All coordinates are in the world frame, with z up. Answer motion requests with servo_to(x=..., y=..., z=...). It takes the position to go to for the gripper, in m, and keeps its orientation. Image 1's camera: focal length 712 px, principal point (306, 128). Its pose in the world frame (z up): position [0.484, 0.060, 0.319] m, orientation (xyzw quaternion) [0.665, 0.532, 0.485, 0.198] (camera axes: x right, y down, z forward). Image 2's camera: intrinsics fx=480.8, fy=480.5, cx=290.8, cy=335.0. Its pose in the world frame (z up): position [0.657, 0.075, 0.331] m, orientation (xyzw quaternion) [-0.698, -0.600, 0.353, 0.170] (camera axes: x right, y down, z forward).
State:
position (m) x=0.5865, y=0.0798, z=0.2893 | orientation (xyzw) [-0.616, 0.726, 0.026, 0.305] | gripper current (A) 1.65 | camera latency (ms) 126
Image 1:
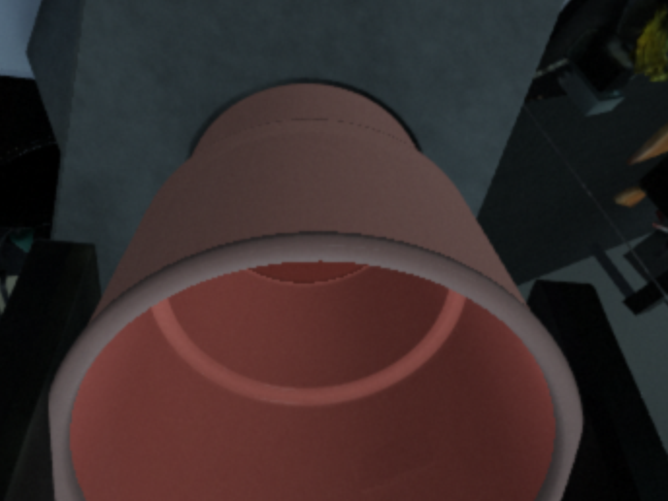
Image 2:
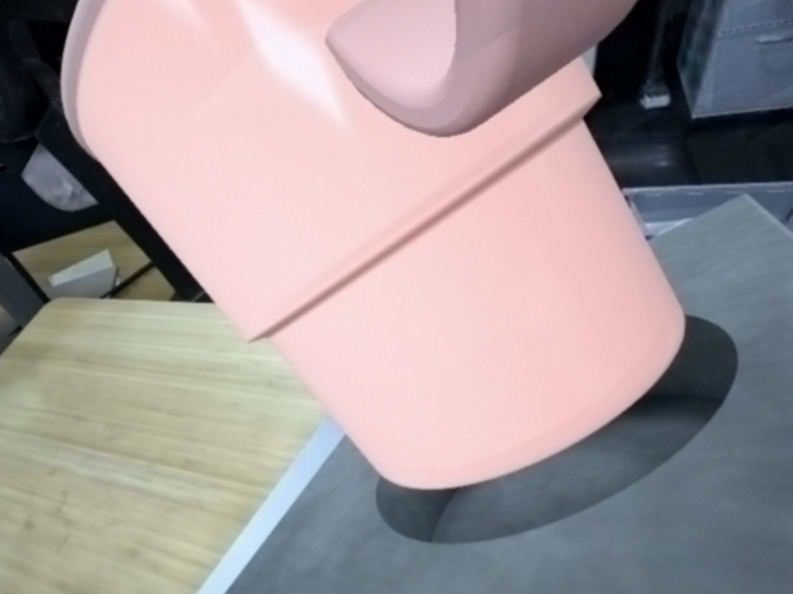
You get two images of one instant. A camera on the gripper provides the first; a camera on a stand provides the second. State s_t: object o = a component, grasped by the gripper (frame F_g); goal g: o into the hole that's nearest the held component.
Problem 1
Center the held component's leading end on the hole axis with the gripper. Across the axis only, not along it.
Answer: servo_to(x=0.5887, y=0.0791, z=0.2907)
